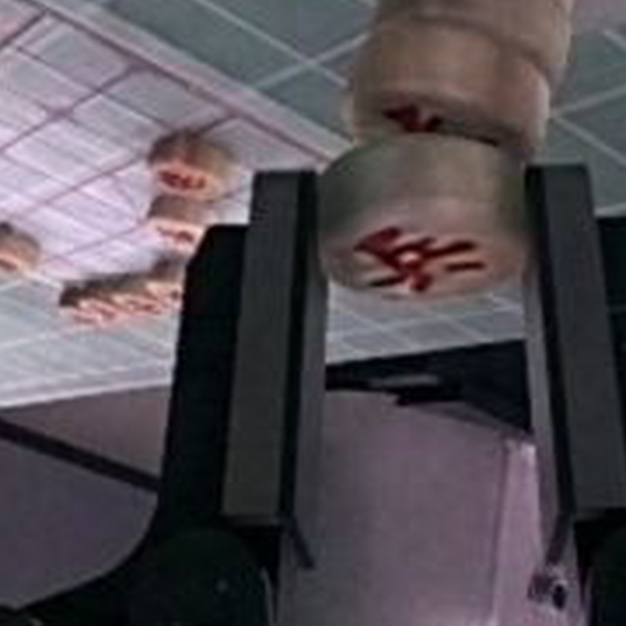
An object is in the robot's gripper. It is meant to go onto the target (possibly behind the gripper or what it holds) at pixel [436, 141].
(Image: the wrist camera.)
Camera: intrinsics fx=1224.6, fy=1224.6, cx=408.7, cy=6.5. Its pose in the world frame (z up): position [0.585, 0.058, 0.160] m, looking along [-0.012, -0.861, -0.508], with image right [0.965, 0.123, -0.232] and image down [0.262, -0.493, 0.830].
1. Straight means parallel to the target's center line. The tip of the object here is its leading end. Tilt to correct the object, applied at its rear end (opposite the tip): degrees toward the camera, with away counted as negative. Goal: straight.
-7°

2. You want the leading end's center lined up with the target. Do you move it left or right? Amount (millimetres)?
Right, 0.5 mm

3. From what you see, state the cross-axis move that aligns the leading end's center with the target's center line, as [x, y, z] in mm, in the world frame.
[0.6, -2.4, 0.0]

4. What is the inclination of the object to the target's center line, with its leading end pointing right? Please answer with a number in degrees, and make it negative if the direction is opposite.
-14

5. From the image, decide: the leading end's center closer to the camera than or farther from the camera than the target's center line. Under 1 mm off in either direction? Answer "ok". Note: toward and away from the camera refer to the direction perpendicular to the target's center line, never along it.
Closer

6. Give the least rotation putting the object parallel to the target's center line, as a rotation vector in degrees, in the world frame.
[8, -13, 0]

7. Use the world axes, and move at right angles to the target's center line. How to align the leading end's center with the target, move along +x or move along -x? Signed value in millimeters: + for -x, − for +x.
-0.6

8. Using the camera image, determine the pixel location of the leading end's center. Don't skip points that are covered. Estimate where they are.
[421, 183]

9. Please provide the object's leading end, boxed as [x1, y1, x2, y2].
[315, 127, 528, 232]

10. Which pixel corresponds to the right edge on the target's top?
[535, 167]

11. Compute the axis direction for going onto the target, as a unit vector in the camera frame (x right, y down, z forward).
[0.23, -0.83, 0.51]

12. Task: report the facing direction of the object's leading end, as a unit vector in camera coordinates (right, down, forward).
[-0.01, -0.80, 0.60]

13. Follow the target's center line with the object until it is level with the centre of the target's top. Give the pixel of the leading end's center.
[434, 132]

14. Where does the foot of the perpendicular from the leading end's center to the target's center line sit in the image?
[423, 192]

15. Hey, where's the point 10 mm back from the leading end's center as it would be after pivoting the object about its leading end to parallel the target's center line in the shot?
[401, 263]
